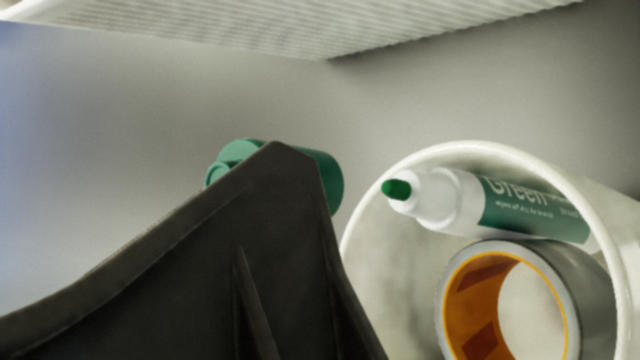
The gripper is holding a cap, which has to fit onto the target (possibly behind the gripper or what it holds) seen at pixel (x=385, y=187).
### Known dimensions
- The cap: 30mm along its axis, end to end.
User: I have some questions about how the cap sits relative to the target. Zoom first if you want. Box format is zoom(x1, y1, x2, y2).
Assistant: zoom(270, 110, 430, 270)
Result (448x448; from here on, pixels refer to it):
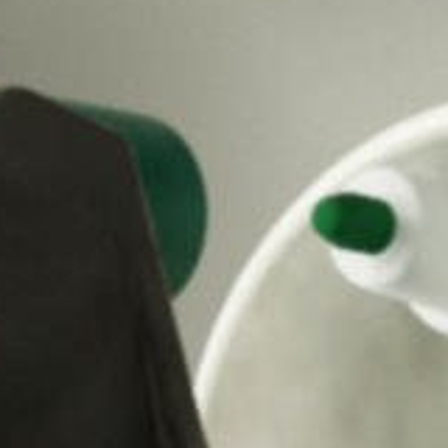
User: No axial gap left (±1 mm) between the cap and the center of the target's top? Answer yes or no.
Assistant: no
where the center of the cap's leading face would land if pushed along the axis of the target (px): (267, 224)
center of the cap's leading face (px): (132, 216)
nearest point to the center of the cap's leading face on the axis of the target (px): (190, 208)
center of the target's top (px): (324, 217)
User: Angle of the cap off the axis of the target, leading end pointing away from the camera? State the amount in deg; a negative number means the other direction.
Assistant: 1
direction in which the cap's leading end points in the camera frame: [0.66, 0.04, 0.75]
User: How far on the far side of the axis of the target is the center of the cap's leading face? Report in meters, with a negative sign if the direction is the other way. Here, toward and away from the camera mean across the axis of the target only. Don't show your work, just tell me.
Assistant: 0.0062
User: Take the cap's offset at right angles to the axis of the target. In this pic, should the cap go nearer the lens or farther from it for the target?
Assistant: Nearer
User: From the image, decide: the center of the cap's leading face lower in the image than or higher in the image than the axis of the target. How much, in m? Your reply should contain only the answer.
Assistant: lower, 0.0009 m
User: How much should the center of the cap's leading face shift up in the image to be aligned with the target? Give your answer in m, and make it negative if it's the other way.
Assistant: 0.0009
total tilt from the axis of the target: 1°
